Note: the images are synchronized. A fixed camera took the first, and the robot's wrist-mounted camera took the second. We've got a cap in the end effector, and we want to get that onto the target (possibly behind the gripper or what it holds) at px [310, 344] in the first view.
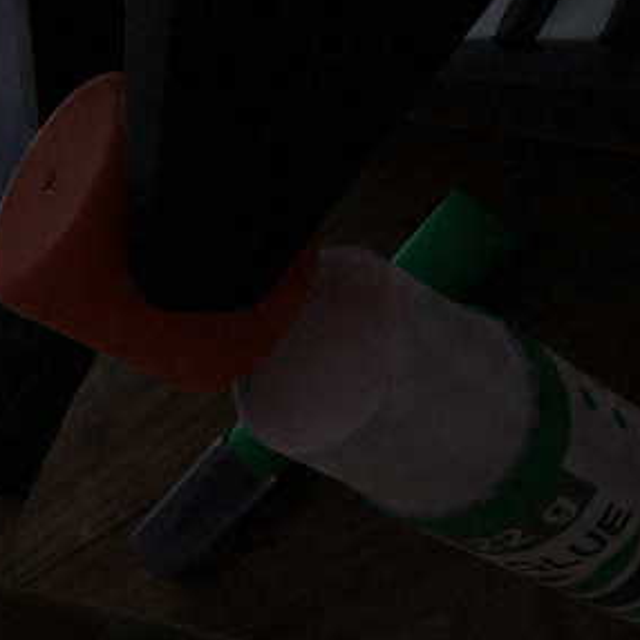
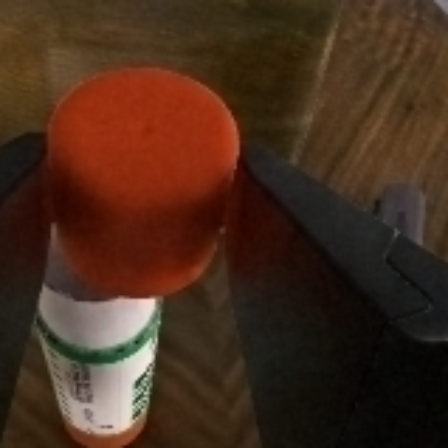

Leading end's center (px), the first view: [227, 278]
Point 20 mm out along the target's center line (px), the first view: [163, 264]
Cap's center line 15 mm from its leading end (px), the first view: [117, 218]
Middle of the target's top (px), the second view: [93, 242]
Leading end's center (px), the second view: [137, 227]
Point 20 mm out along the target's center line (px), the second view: [89, 169]
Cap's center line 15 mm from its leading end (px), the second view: [141, 167]
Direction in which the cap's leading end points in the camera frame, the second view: [-0.06, 0.60, 0.80]
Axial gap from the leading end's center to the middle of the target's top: 7.9 mm
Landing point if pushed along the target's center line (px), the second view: [136, 252]
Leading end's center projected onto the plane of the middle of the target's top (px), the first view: [279, 307]

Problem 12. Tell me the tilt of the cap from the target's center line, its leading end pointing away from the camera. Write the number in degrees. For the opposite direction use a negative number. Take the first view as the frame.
-0.5

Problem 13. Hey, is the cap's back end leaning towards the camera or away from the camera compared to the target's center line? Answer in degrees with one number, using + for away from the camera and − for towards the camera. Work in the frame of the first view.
0.5

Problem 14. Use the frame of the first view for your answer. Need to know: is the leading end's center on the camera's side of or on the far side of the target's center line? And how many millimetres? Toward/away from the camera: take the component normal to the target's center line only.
7.3 mm to the far side

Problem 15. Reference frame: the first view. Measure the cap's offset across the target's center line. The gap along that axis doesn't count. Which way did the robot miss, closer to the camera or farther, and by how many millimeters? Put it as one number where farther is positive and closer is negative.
+7.3 mm

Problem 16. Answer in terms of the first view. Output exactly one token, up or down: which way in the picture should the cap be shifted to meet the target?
down

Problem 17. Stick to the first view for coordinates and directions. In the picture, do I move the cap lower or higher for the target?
Move it lower in the picture.
